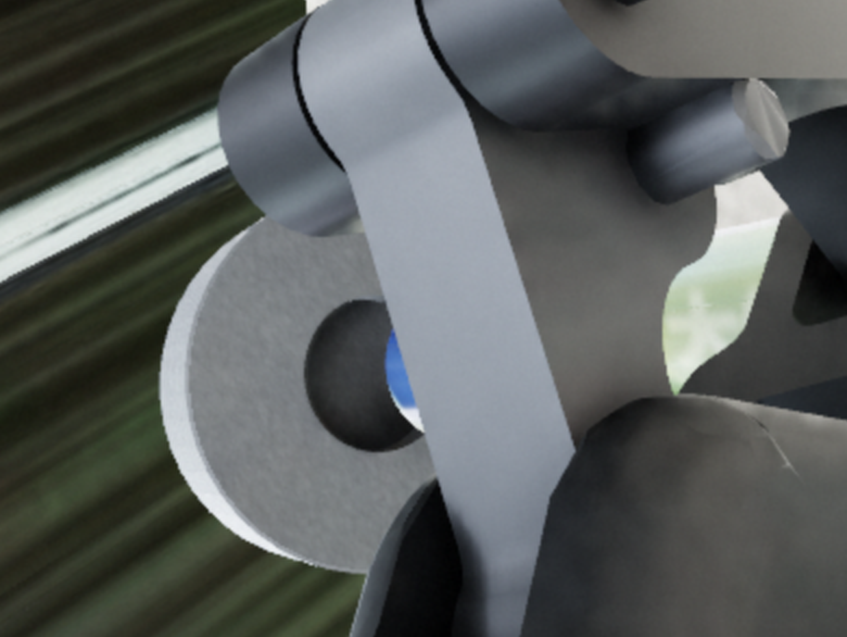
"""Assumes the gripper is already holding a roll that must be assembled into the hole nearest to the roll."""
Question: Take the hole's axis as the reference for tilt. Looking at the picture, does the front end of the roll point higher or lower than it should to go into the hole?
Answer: higher
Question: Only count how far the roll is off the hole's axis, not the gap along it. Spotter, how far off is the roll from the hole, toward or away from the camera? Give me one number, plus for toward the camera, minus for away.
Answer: -18 mm
